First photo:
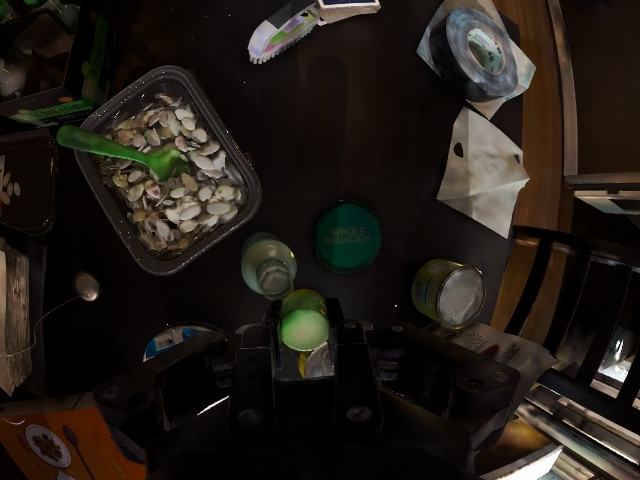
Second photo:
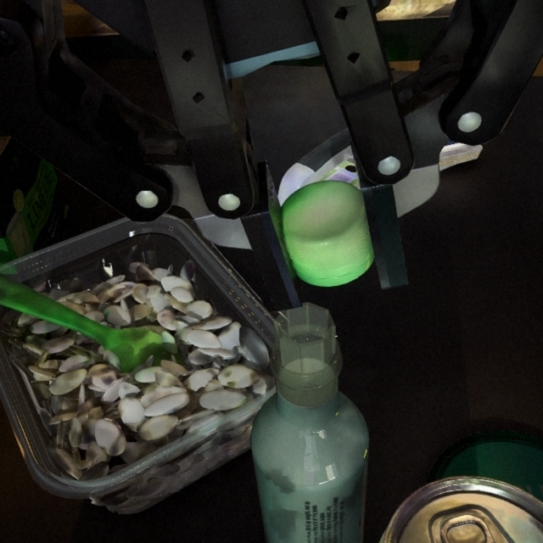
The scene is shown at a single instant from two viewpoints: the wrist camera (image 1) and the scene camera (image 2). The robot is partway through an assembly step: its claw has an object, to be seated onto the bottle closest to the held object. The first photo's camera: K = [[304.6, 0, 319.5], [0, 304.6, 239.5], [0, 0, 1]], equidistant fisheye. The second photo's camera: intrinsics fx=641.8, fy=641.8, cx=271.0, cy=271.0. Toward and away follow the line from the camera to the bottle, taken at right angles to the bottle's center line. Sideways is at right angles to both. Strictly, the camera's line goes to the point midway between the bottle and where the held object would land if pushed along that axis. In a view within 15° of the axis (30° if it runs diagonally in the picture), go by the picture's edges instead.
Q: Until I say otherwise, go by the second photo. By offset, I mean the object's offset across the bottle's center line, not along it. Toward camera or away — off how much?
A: 6.1 mm toward the camera.
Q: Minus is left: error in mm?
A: 9.4 mm
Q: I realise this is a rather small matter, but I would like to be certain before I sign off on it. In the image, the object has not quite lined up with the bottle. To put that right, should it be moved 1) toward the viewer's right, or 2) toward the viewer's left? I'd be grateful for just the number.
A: 2
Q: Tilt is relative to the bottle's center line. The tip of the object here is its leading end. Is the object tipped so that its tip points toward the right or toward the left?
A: Its tip points toward the right.
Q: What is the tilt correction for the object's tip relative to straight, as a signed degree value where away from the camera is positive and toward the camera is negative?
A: -7°
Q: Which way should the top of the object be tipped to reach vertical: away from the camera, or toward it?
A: away
